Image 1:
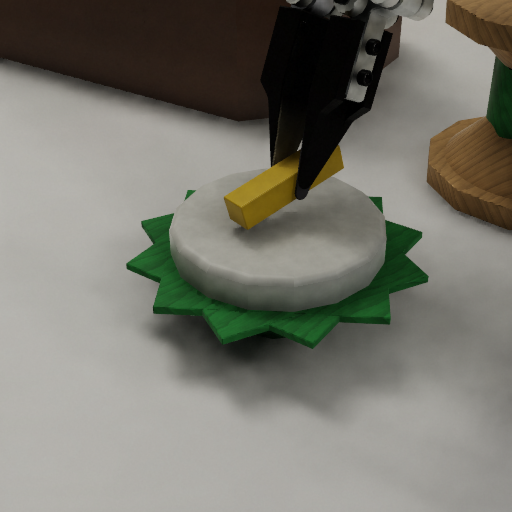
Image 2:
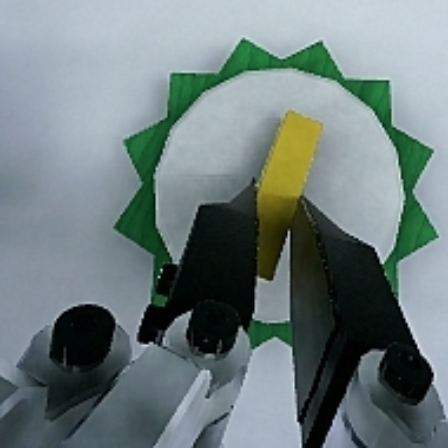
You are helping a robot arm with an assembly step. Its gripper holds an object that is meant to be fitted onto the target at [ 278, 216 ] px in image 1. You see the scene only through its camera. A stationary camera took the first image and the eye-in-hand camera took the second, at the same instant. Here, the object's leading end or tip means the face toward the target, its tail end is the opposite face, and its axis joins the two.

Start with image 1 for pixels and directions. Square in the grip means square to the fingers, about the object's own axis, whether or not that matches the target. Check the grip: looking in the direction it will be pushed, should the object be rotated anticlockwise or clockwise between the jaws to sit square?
It should be rotated anticlockwise between the jaws.

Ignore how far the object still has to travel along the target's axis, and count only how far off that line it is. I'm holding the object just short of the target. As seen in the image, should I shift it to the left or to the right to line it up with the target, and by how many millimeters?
To the left, 3.4 mm

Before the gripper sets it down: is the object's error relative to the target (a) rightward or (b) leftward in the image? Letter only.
a

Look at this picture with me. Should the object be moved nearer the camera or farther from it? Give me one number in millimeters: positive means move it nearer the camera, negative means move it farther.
+1.4 mm

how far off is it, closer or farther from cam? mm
farther, 1.4 mm

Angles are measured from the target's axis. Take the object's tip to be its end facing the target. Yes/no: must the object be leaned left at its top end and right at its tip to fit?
no

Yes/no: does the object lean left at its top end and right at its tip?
yes

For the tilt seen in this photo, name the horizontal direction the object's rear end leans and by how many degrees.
Left, 13°

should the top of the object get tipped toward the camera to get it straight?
no

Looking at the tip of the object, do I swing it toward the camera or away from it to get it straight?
Toward

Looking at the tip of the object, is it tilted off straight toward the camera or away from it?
Away
